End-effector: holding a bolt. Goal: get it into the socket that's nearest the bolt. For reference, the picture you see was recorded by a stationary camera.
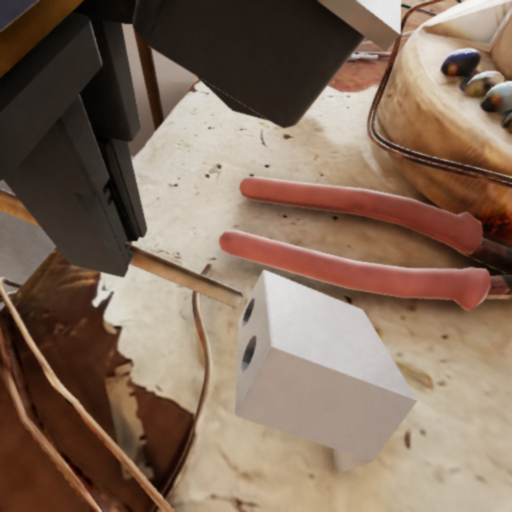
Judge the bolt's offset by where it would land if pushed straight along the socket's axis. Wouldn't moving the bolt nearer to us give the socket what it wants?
No
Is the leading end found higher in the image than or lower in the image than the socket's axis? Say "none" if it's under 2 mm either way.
higher
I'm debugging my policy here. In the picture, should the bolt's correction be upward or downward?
Downward
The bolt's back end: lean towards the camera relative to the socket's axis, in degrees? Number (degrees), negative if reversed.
+5
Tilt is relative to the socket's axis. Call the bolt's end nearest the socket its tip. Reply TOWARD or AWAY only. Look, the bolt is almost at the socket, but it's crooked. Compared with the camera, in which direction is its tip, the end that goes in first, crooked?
AWAY
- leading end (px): [240, 300]
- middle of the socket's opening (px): [248, 312]
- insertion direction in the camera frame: [0.91, 0.38, 0.17]
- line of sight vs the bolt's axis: 75 deg
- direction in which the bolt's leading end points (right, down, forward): [0.88, 0.41, 0.25]
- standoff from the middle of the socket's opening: 5.4 mm
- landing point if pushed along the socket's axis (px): [255, 306]
